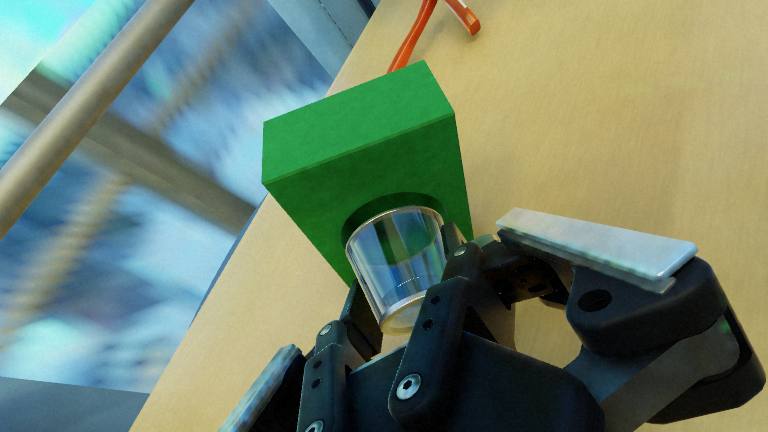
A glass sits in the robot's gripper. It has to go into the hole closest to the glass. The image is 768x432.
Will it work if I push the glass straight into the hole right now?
Not yet. Swing the glass's back end 5° to the left and 3° nearer to the camera, pivoting on its leading end. Then guide it straight in.
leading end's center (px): (395, 239)
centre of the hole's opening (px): (395, 231)
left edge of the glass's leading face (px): (346, 256)
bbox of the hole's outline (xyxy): [340, 192, 447, 262]
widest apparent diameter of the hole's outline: 110 px
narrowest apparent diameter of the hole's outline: 66 px
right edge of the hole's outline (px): (447, 216)
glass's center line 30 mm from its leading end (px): (416, 294)
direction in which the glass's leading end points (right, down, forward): [-0.29, -0.75, 0.59]
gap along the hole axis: 5 mm
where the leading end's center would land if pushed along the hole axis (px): (393, 231)
